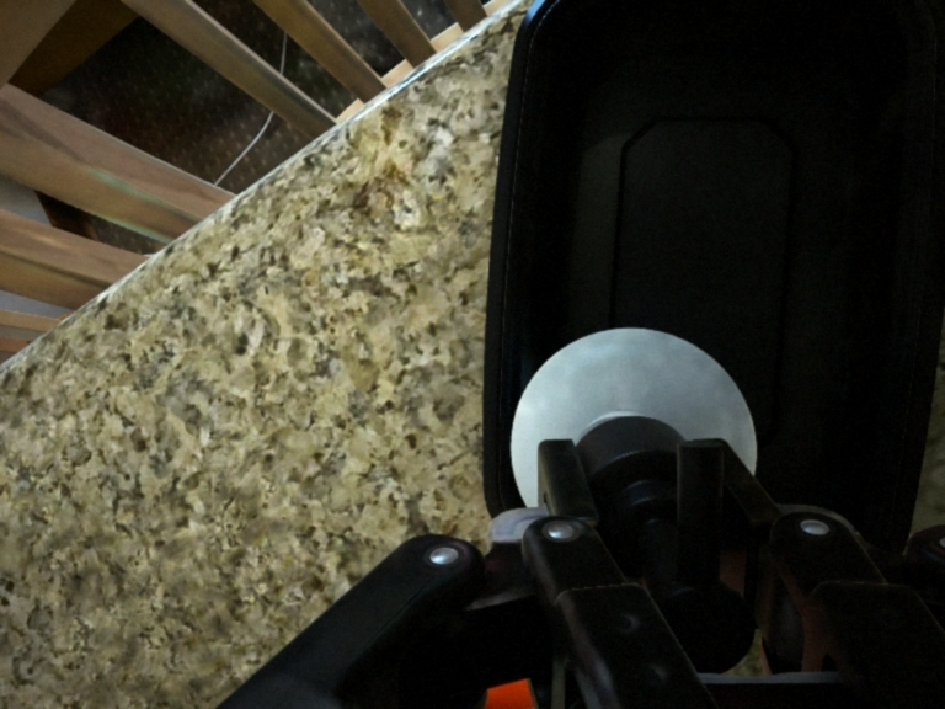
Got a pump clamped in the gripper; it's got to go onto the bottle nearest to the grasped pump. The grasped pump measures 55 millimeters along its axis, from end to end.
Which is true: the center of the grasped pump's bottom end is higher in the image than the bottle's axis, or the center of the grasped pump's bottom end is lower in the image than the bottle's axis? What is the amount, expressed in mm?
0.4 mm higher
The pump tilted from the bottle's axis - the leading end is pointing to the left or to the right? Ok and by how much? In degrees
14° left
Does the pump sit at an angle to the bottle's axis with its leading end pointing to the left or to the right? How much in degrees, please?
14° left
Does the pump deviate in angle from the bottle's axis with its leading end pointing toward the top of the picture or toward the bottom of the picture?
up
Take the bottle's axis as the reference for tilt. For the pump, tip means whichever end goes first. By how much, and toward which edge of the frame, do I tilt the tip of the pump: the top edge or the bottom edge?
17° toward the bottom edge
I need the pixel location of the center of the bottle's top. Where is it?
(620, 467)
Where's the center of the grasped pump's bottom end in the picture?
(630, 474)
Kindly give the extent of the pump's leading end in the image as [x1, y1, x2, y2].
[565, 414, 695, 532]
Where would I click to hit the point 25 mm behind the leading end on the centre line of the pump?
(656, 533)
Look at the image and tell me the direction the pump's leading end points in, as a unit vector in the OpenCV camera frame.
[0.00, -0.28, 0.96]
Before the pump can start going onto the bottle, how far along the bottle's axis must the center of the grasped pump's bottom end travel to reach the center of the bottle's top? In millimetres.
Can't tell exactly from nearly end-on: roughly 6 to 26 mm. A look from the side would settle it.
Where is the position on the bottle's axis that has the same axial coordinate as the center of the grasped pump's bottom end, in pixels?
(617, 476)
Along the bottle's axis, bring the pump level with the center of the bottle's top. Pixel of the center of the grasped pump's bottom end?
(633, 466)
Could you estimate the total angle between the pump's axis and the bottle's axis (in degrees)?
22
